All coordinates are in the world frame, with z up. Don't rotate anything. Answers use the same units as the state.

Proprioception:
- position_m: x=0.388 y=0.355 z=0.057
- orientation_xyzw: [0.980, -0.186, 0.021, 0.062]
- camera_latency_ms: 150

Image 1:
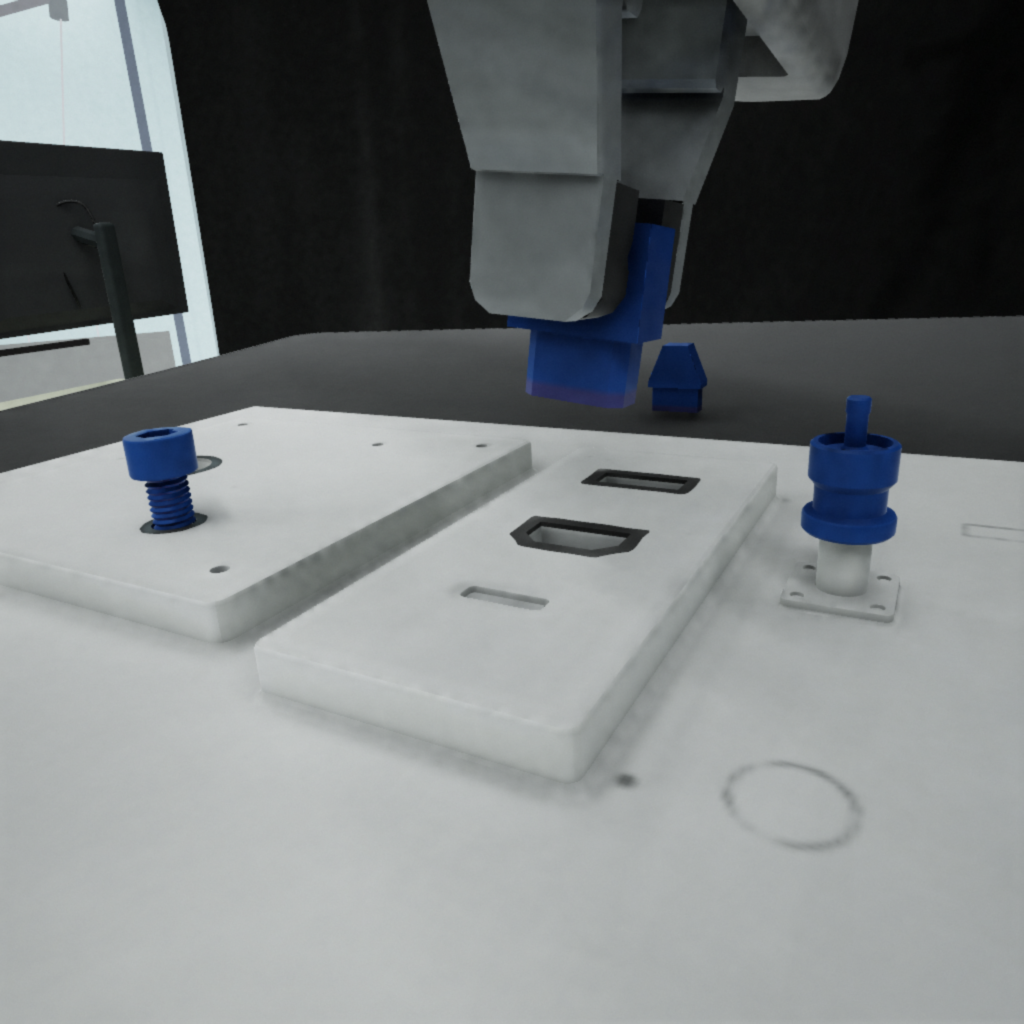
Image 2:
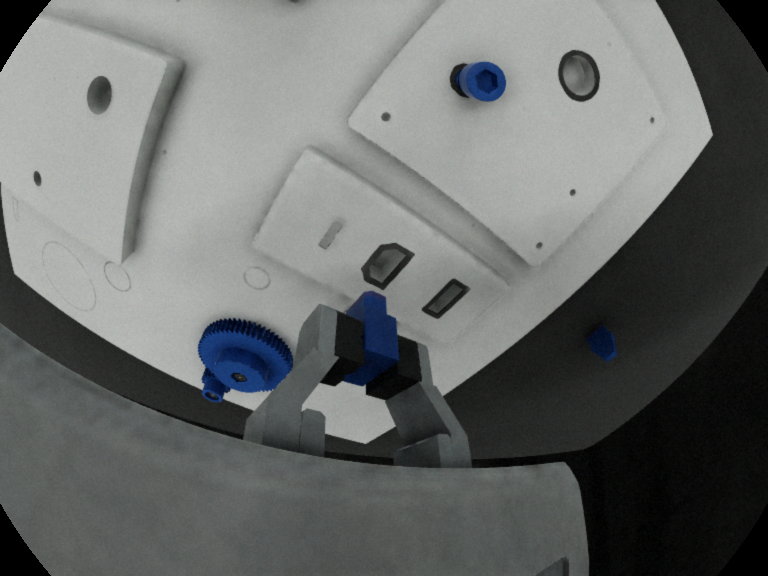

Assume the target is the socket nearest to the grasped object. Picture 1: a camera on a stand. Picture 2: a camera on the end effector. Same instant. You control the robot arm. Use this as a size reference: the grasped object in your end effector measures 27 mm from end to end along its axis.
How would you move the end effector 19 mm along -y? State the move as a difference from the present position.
x=0.000 y=-0.019 z=0.000
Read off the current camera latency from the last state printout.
150 ms
